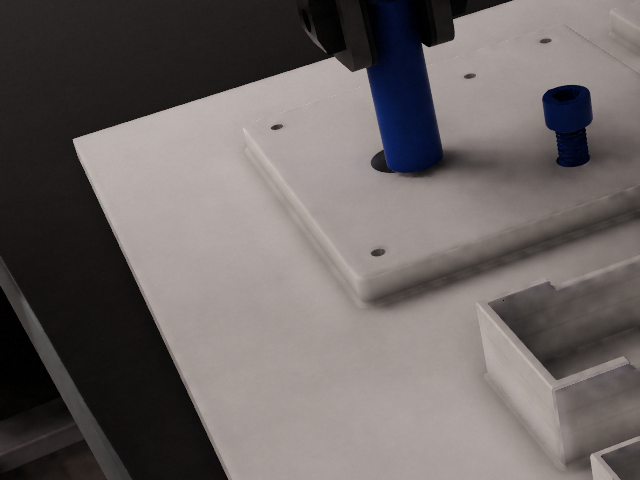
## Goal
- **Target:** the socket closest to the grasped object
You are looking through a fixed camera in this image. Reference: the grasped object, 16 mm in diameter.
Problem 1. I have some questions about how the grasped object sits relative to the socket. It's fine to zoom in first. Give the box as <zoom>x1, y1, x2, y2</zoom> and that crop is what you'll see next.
<zoom>280, 0, 560, 280</zoom>
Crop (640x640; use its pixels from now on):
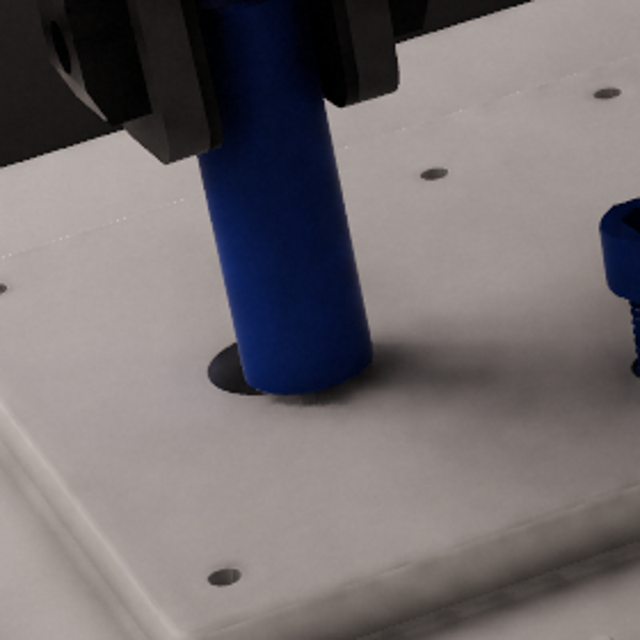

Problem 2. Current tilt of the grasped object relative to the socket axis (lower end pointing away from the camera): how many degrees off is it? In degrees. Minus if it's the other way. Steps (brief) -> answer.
If it were straight, the grasped object would be seen about 63° from end-on
It's seen about 67° from end-on
Its top leans 67 - 63 = 4° farther from the camera, so its lower end points closer to the camera
Answer: -4

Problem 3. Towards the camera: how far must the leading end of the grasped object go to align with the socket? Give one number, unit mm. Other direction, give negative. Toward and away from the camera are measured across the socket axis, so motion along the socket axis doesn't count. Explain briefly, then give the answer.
Lower end at [309, 368], socket at [277, 360]
Gap along the axis ≈ 0.7 mm
Pushed straight in, it lands at [310, 373]
Its miss has a component of 19.0 px closer to the camera
Scale that way ≈ 3.66 px/mm
Offset = 19.0 / 3.66 = 5.2 mm
Answer: -5.2
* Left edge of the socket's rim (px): [207, 373]
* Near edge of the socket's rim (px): [282, 391]
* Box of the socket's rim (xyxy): [208, 327, 346, 394]
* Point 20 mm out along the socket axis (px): [249, 214]
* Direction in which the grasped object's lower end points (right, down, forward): [0.21, 0.88, 0.43]
